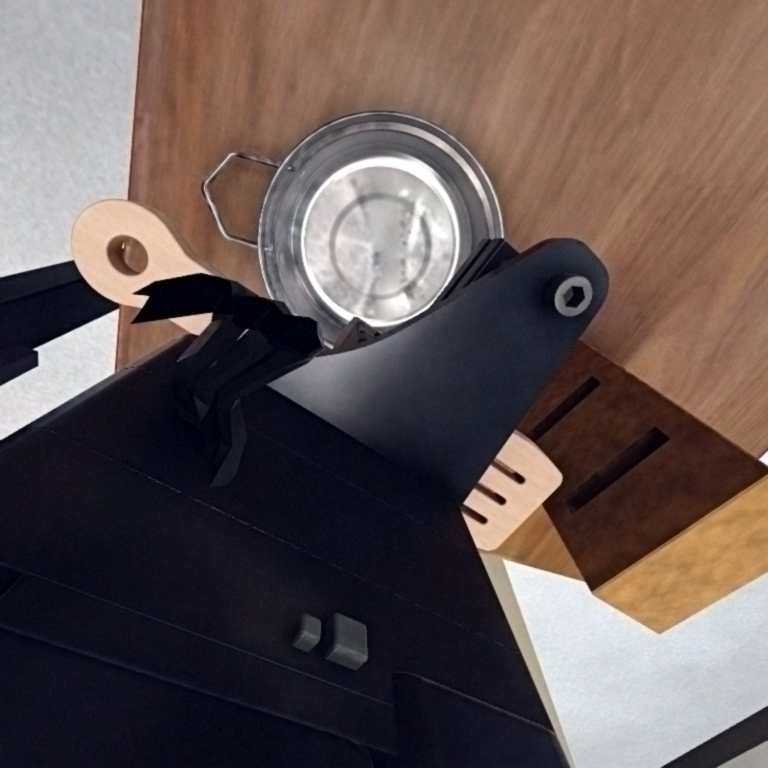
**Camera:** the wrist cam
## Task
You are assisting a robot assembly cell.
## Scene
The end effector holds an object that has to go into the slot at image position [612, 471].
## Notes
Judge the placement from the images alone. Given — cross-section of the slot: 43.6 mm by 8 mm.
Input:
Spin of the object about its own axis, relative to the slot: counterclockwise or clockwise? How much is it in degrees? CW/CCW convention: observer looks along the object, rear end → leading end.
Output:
6.6 degrees counterclockwise

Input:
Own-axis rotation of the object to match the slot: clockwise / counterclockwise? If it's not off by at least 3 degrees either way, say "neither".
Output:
clockwise

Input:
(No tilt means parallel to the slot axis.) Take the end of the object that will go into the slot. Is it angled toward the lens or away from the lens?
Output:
Toward the lens

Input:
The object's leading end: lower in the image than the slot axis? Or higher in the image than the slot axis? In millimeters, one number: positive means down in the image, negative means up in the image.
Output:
30.3

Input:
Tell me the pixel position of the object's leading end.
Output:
(524, 511)

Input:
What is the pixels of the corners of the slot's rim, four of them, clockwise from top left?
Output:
(562, 499), (654, 426), (670, 438), (572, 514)

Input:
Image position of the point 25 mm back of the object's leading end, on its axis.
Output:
(472, 477)

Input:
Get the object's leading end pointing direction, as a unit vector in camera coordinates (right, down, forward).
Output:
[0.79, 0.55, 0.27]

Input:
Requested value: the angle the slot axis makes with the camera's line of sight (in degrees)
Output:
40.8

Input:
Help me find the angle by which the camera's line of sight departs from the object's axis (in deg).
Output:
47.8

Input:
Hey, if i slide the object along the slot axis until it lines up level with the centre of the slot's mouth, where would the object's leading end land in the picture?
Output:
(568, 540)
